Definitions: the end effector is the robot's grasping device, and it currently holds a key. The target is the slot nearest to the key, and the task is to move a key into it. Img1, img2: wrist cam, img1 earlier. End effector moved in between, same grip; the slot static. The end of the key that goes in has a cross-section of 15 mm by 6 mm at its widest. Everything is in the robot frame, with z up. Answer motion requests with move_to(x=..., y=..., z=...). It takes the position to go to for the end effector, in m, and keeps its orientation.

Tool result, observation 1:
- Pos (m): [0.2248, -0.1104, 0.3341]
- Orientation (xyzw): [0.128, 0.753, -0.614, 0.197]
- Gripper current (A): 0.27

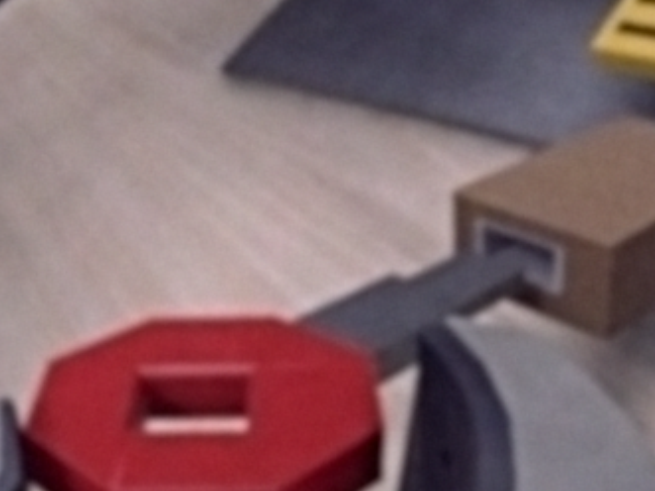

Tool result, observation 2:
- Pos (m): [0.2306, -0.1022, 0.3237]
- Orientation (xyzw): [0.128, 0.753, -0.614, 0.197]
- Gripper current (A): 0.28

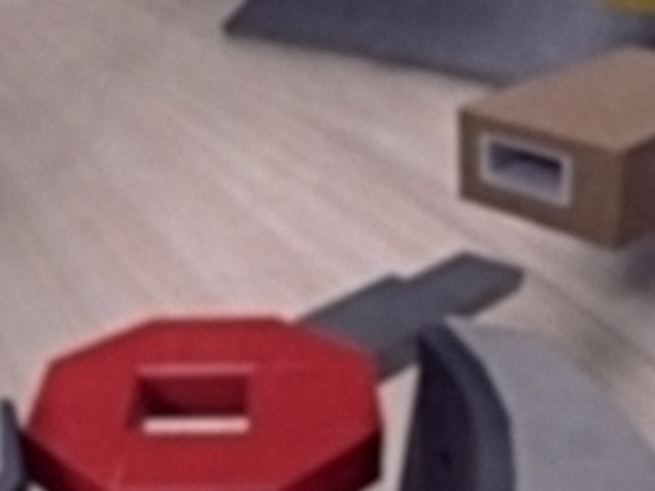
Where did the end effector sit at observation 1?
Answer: [0.2248, -0.1104, 0.3341]
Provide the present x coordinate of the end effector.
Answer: 0.2306 m
